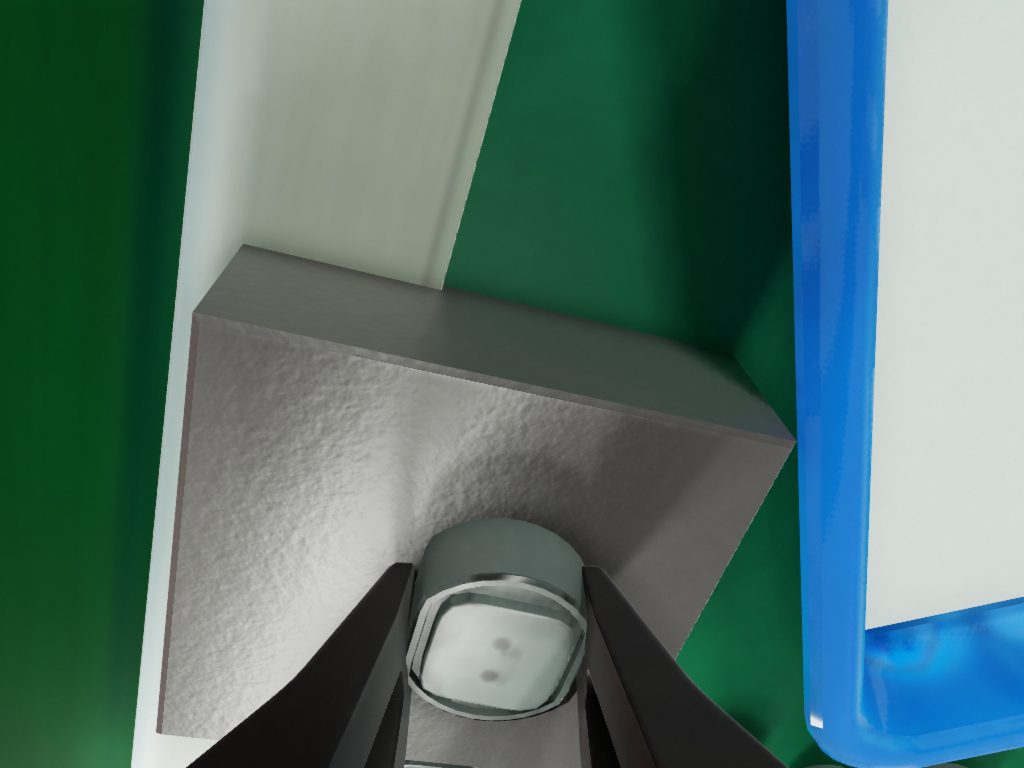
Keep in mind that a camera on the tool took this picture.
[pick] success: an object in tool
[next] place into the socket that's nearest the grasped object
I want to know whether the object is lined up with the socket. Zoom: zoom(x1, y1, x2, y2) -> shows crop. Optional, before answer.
zoom(250, 220, 720, 690)
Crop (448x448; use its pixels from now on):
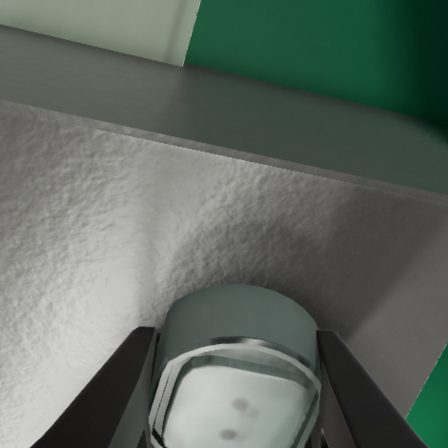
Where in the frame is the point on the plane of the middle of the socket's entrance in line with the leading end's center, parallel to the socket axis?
[234, 345]
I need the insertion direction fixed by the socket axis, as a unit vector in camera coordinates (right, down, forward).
[-0.08, -0.49, 0.87]
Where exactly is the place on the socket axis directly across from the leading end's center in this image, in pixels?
[243, 419]
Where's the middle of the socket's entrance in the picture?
[242, 415]
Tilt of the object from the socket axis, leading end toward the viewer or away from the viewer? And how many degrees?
1° away
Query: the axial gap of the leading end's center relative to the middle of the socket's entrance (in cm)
0.07
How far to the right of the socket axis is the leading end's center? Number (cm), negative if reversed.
-0.04
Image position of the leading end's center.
[234, 349]
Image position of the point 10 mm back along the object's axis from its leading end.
[234, 398]
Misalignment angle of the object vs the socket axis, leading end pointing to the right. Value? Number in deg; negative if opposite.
4
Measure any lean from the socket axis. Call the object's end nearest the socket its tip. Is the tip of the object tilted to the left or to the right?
The tip is tilted to the right.
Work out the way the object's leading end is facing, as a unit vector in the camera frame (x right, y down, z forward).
[-0.01, -0.48, 0.88]
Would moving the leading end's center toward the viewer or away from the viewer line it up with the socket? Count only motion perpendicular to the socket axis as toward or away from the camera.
away
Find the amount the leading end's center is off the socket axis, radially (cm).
1.63
